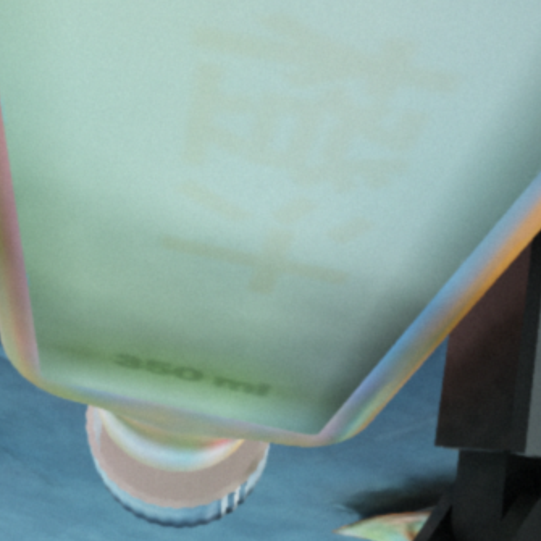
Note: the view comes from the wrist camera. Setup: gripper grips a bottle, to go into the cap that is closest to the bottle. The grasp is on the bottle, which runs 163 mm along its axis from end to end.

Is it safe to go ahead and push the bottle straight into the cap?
No. Tilt the bottle's back end 6° to the left and 3° further from the camera, pivoting on its leading end. Then guide it straight in.
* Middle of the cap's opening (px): (178, 415)
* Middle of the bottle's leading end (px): (177, 391)
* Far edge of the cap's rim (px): (174, 337)
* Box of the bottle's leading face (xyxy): [95, 317, 258, 472]
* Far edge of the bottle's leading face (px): (174, 317)
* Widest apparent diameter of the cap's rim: 173 px
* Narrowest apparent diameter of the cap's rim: 160 px
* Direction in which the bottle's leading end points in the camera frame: [-0.07, 0.50, 0.86]
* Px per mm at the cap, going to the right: 4.6
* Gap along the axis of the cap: 13 mm
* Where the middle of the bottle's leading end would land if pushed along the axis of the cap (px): (178, 415)
